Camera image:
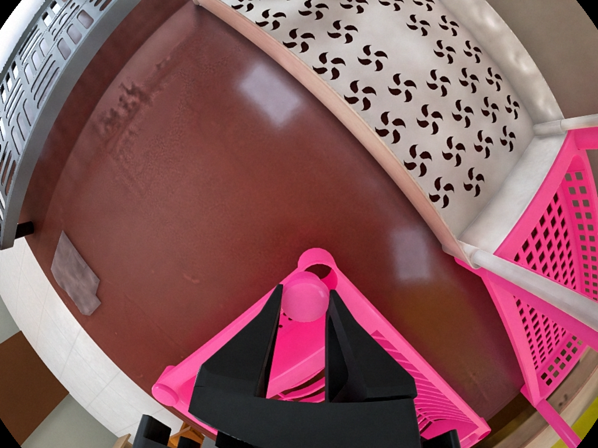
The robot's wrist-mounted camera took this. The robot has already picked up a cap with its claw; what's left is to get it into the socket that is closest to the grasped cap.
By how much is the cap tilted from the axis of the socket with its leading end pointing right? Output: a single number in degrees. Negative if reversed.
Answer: 0
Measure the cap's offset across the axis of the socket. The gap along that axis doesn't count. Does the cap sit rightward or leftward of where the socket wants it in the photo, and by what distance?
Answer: Leftward, 9.7 mm
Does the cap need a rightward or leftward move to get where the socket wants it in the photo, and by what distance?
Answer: Rightward, 9.7 mm
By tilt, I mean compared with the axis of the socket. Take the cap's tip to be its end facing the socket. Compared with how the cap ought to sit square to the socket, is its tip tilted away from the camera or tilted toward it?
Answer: Toward it
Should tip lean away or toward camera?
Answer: away
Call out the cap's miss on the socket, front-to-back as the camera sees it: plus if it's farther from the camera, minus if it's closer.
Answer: +2.2 mm
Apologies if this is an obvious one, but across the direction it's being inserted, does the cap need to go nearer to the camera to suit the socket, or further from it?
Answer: nearer
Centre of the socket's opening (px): [319, 281]
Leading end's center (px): [304, 286]
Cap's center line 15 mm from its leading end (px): [304, 299]
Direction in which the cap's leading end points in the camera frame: [0.00, -0.25, 0.97]
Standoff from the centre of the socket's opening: 1.7 mm
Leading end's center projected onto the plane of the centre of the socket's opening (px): [304, 285]
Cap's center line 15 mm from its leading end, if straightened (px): [304, 297]
